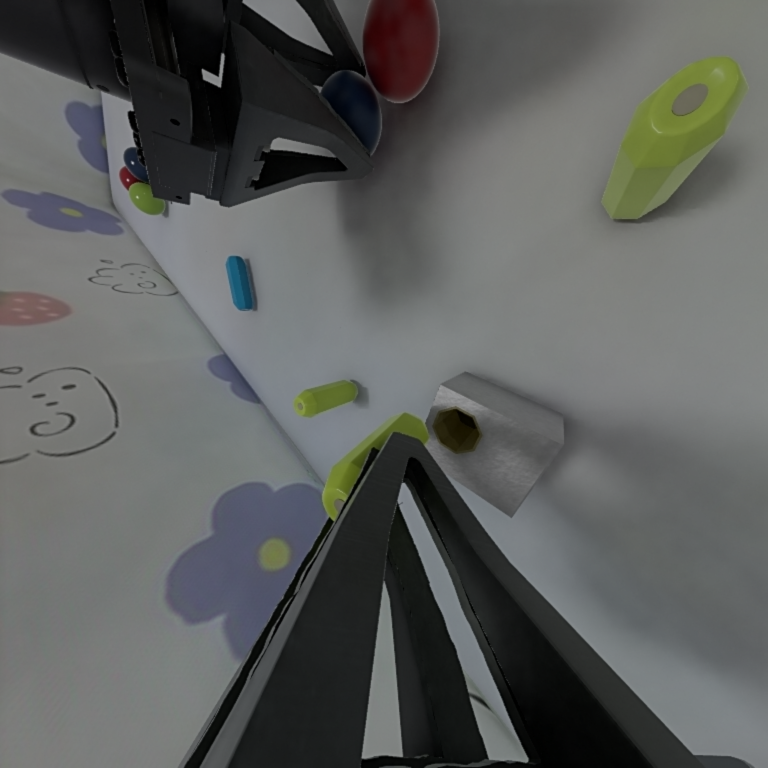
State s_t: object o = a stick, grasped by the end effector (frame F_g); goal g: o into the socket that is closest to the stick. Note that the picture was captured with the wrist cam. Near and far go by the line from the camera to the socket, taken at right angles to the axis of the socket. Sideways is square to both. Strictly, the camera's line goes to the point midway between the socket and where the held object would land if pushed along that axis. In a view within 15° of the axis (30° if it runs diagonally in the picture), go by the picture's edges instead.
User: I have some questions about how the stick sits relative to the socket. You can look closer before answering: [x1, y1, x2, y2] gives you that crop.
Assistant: [280, 340, 570, 630]
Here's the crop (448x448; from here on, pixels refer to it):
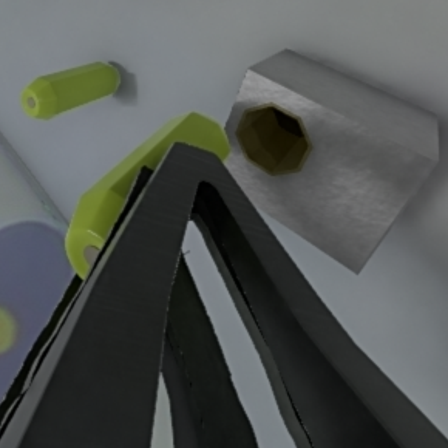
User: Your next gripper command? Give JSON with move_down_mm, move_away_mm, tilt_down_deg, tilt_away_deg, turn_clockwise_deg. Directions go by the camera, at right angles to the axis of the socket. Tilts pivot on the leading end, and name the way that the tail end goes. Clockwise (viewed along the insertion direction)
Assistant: {"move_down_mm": 13.5, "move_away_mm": -6.7, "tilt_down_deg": -8, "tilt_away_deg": 1, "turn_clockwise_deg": 0}
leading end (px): x=205, y=134
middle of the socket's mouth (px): x=271, y=139
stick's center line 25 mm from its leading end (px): x=165, y=179
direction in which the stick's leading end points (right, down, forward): [0.48, -0.28, 0.83]
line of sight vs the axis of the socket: 29°
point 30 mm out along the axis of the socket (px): x=229, y=183
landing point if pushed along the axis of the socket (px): x=228, y=118
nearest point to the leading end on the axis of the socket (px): x=252, y=159
